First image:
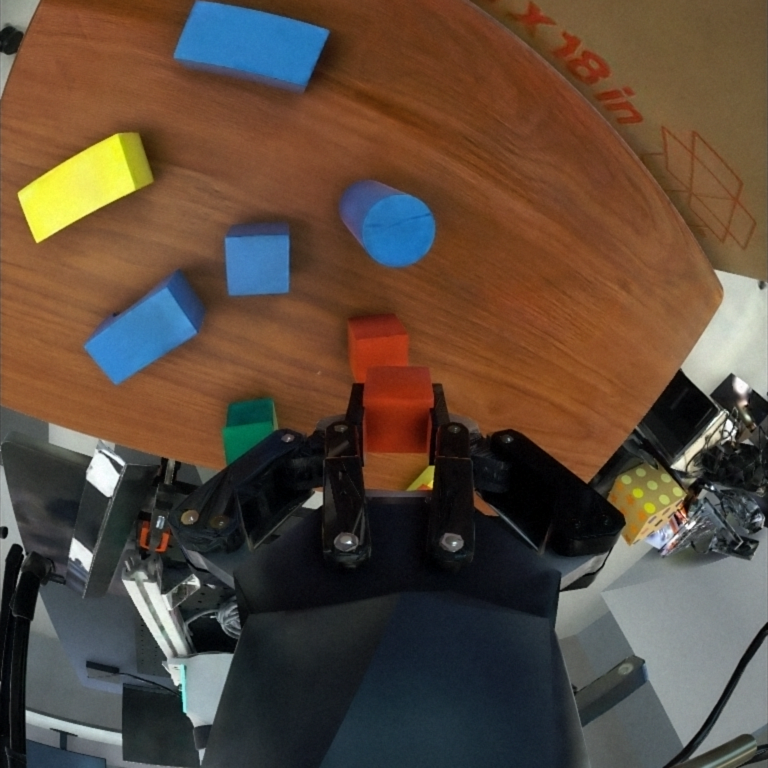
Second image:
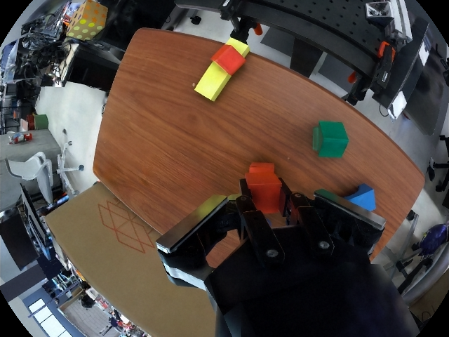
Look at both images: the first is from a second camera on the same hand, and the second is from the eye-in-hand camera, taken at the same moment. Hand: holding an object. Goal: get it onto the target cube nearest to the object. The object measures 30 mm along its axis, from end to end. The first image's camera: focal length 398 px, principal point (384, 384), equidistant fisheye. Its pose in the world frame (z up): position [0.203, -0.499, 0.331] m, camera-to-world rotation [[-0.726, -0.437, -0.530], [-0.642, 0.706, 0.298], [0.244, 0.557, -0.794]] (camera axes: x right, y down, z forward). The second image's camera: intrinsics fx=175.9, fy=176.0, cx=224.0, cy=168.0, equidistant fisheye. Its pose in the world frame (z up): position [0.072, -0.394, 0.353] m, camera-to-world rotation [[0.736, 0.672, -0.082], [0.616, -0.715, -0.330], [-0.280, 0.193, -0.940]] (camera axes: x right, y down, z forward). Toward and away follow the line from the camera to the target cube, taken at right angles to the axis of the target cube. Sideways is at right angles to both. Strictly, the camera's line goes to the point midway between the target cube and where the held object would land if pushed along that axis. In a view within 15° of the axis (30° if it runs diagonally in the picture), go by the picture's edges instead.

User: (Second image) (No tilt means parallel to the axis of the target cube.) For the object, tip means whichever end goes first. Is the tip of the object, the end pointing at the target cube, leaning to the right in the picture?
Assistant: No
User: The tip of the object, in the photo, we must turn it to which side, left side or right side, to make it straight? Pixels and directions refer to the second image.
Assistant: right
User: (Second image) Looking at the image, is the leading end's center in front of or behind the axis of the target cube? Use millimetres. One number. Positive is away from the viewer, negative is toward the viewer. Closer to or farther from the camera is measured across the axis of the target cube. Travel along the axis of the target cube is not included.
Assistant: -1
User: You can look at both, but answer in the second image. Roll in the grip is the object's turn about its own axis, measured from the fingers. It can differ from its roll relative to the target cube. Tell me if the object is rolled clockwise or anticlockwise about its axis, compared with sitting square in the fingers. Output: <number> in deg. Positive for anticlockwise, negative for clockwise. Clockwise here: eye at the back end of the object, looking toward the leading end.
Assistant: -1
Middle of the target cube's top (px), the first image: (382, 361)
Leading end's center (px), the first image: (397, 391)
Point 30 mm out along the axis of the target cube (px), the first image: (397, 393)
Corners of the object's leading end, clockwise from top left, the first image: (366, 365), (429, 366), (425, 416), (367, 415)
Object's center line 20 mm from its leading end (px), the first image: (397, 414)
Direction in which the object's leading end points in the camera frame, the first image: [0.02, -0.49, 0.87]
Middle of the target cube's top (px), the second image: (261, 179)
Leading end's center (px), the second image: (258, 185)
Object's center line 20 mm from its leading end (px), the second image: (262, 194)
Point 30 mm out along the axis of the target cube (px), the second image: (258, 186)
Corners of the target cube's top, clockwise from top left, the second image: (249, 166), (274, 167), (272, 192), (248, 190)
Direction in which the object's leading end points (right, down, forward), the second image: [0.01, -0.29, 0.96]
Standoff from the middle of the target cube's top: 28 mm
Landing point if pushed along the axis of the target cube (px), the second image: (261, 178)
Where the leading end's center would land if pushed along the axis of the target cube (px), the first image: (383, 362)
